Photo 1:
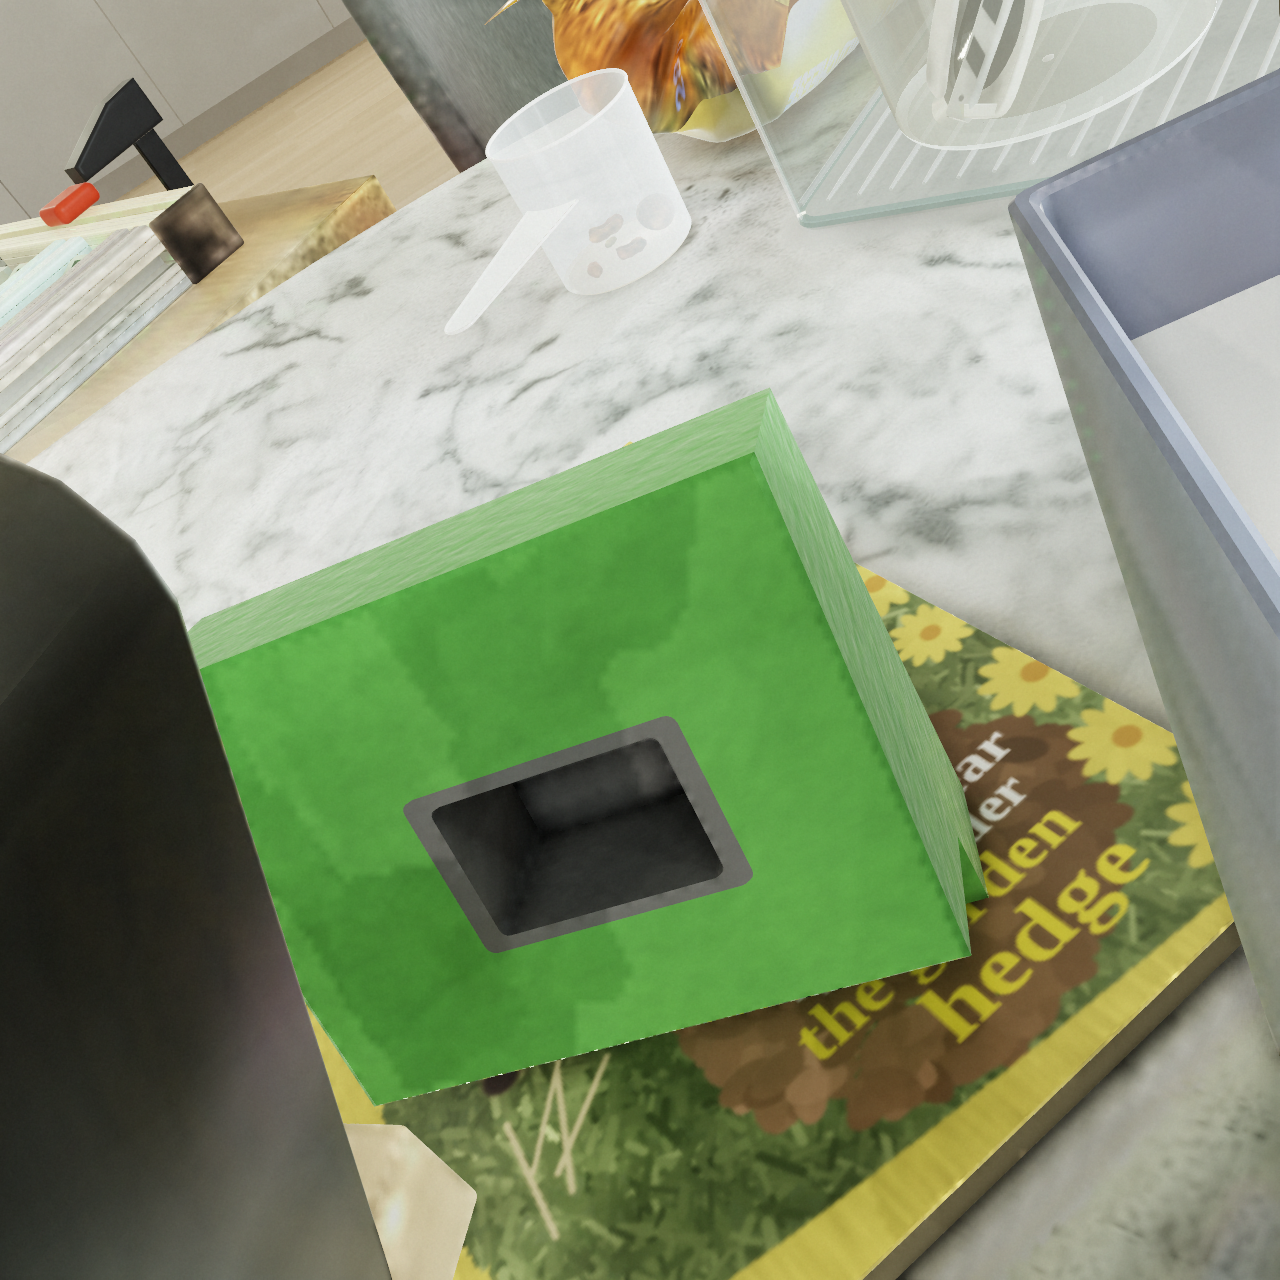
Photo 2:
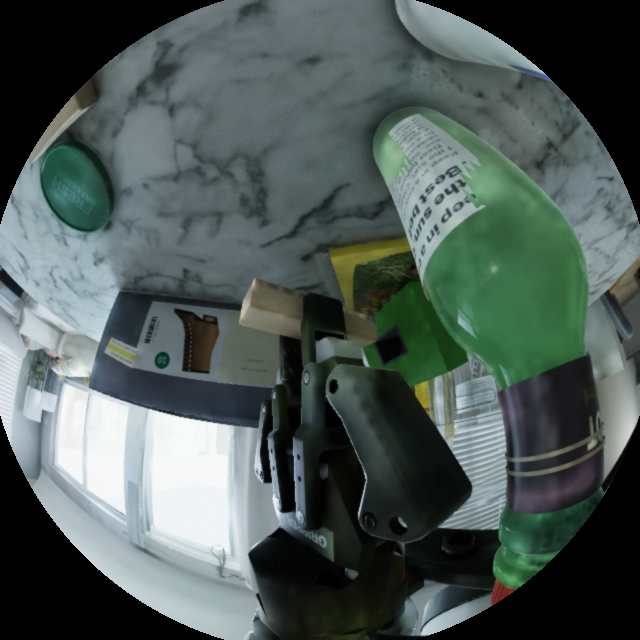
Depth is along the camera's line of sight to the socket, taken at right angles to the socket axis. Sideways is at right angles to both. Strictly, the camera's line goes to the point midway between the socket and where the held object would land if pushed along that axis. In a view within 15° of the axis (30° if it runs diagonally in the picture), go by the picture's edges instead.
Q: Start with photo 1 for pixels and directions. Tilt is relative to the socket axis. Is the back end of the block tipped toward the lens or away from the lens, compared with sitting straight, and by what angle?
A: Away from the lens, 21°
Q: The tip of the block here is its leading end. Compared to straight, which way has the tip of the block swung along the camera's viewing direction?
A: Toward the camera
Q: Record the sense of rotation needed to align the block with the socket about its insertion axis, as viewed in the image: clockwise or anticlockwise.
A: anticlockwise
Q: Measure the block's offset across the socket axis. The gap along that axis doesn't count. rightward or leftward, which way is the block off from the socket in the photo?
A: leftward
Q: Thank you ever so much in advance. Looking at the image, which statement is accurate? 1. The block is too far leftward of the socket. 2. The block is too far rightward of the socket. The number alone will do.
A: 1
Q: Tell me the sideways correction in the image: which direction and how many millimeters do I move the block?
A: Right, 11.0 mm
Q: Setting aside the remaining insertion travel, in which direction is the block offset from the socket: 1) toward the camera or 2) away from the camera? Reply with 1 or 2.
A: 2
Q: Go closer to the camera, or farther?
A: Closer.
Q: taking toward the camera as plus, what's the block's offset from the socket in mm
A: -20.2 mm
